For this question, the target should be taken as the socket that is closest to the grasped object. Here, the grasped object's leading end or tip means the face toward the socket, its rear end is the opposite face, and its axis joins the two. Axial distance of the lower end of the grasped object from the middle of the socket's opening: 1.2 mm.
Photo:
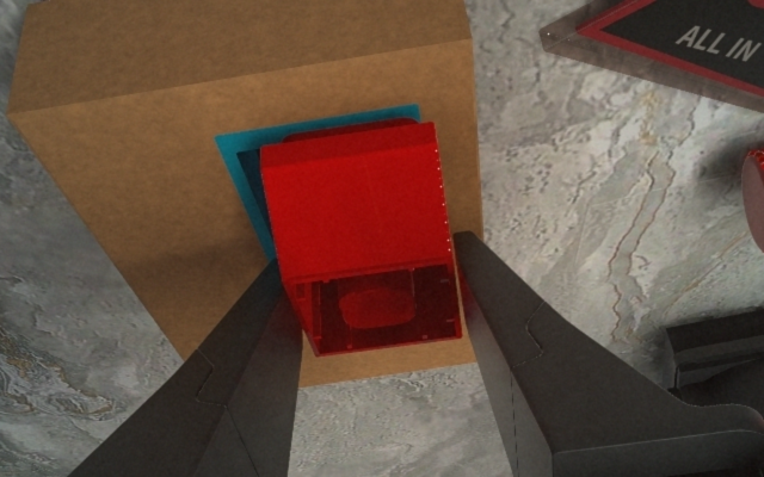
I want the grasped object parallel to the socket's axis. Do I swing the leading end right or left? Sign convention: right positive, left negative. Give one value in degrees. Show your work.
Leading end at [370, 213]
20 mm back along its center line: [376, 294]
If it were straight, that would be at [378, 294]
The difference has a component of 2.0 px left
At about 5.01 px/mm, that's 2.0 / 5.01 = 0.4 mm
Its rear end leans asin(0.4 / 20) = 1° that way, so its leading end points right
Answer: -1
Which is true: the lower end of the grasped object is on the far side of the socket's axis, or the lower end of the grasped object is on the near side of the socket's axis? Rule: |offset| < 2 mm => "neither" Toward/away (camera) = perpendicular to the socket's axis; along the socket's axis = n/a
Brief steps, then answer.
Leading end at [370, 213], socket at [347, 233]
Gap along the axis ≈ 1.2 mm
Pushed straight in, it lands at [369, 209]
Its miss has a component of 22.5 px to the near side
Scale that way ≈ 2.68 px/mm
Offset = 22.5 / 2.68 = 8.4 mm
Answer: Near side
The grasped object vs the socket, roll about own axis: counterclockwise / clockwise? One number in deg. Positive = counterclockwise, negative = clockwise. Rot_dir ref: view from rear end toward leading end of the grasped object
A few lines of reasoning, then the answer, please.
Across its leading end, its midline runs from [308, 222] to [432, 205]
Matched to the socket, that would run from [308, 222] to [432, 205]
So it's rolled about 0°
Answer: 0
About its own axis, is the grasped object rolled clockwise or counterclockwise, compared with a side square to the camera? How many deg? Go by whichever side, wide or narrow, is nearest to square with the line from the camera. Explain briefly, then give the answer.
Across its leading end, its midline runs from [308, 222] to [432, 205]
Square to the camera, that would run from [307, 219] to [432, 208]
So it's rolled about 5° counterclockwise
Answer: 5° counterclockwise
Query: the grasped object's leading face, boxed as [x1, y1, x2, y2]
[276, 112, 442, 290]
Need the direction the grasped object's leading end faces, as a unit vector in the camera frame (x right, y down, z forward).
[-0.08, -0.83, 0.56]
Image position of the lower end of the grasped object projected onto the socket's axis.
[348, 238]
